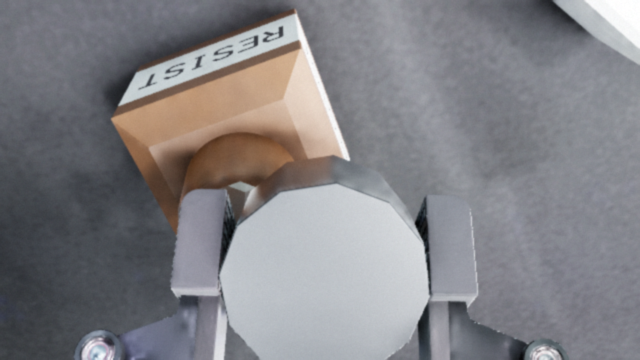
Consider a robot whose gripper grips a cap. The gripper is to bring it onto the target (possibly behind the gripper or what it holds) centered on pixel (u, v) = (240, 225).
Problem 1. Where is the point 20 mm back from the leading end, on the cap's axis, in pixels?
[324, 280]

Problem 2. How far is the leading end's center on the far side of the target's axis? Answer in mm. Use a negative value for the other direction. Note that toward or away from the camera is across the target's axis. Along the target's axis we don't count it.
0

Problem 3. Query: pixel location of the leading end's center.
[323, 241]

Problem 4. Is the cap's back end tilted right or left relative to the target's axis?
left

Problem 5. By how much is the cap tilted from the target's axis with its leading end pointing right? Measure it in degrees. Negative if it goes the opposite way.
4

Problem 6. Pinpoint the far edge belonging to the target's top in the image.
[244, 274]

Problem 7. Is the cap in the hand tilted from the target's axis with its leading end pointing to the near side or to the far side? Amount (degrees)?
far side, 15°

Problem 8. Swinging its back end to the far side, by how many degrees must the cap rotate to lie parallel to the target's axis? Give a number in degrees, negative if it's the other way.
15

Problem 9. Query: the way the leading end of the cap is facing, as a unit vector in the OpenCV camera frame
[0.00, -0.24, 0.97]

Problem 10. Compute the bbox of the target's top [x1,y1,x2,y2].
[179, 172, 300, 274]

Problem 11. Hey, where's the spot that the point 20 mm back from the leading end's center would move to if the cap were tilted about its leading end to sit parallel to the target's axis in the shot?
[333, 307]
